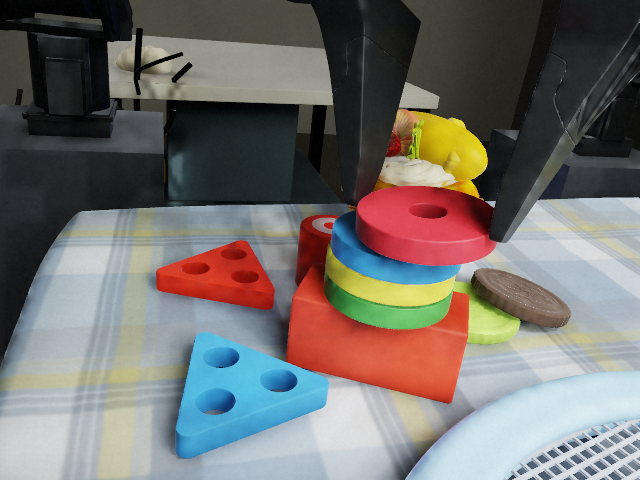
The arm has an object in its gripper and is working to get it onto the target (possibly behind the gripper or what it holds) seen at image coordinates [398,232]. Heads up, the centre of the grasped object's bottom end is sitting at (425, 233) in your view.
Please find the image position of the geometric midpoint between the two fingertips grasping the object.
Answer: (427, 224)

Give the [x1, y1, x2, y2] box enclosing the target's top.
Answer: [332, 207, 465, 261]

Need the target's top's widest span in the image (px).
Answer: 134 px

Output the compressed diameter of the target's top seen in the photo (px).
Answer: 50 px

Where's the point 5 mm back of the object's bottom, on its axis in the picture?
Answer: (426, 218)

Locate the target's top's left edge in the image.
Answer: (333, 220)

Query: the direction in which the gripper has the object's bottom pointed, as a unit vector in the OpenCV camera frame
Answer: [-0.02, 0.90, 0.44]

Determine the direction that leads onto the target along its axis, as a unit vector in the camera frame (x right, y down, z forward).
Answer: [-0.11, 0.91, 0.41]

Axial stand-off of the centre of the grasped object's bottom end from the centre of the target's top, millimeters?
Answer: 4 mm

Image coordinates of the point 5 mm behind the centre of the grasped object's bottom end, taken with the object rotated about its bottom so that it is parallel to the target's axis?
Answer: (428, 218)

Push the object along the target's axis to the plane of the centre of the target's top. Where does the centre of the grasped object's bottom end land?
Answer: (422, 244)

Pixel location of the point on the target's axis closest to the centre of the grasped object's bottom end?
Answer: (400, 221)

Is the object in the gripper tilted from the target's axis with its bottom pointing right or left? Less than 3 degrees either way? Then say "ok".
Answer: right

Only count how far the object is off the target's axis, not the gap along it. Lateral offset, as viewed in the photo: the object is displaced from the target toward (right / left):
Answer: Right

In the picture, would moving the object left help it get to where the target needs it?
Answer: Yes

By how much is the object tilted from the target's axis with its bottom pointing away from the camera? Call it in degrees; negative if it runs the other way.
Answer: 3

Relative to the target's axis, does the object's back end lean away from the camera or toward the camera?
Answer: toward

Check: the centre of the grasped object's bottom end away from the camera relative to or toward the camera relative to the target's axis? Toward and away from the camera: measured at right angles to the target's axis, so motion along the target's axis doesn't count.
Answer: toward

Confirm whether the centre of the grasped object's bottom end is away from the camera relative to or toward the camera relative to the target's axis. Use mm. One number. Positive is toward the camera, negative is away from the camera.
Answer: 7

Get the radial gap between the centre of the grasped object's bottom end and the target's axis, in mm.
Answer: 11 mm
